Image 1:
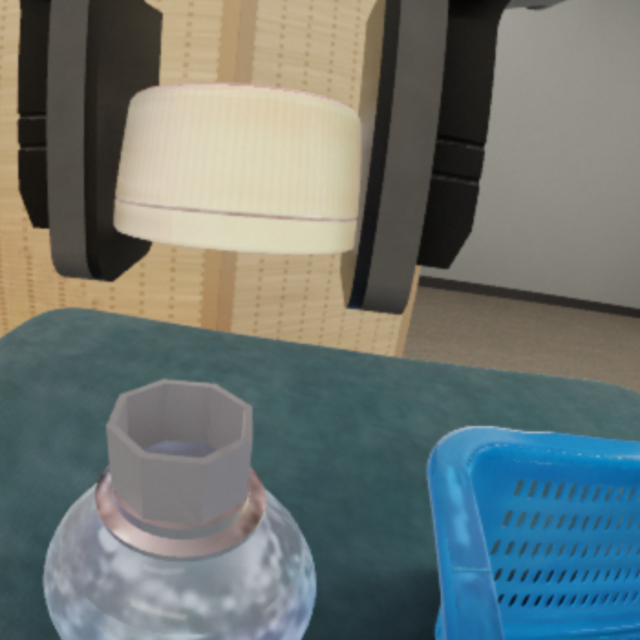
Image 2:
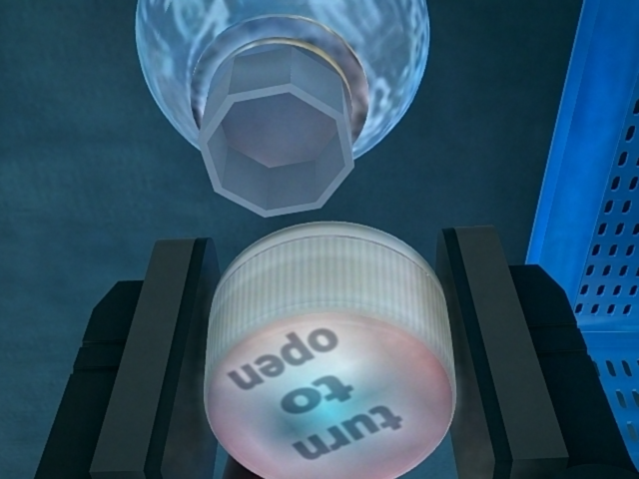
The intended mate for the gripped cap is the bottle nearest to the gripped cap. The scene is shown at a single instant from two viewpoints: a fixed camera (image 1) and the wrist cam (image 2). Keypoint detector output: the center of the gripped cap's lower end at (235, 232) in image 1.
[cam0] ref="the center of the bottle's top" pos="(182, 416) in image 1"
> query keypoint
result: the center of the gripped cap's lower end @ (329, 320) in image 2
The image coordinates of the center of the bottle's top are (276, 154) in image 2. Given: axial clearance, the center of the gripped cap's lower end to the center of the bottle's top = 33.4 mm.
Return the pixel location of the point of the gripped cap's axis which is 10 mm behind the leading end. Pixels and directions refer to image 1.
(241, 155)

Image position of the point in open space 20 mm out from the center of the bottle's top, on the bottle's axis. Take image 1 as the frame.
(186, 306)

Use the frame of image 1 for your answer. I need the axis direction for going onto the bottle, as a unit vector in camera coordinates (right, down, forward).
[-0.08, 0.94, 0.34]

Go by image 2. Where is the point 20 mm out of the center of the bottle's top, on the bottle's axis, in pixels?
(272, 228)

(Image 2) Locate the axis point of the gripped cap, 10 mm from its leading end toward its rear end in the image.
(329, 371)

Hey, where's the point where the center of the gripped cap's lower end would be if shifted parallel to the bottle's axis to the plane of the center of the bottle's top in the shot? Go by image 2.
(324, 181)

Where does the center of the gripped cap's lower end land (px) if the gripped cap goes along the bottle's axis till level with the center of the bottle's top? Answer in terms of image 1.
(219, 443)

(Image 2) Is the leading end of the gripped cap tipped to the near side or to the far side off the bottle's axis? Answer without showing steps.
far side

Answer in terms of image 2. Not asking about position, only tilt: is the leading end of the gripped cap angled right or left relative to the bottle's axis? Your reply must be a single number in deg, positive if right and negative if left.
1

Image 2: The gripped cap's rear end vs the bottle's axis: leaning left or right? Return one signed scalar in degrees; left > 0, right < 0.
1

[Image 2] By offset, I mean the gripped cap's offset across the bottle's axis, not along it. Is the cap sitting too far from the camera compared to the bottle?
Yes

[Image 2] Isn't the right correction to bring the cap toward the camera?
Yes

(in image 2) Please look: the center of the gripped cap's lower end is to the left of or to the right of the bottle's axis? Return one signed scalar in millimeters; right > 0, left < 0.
7.9

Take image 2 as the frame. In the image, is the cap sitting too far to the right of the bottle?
Yes
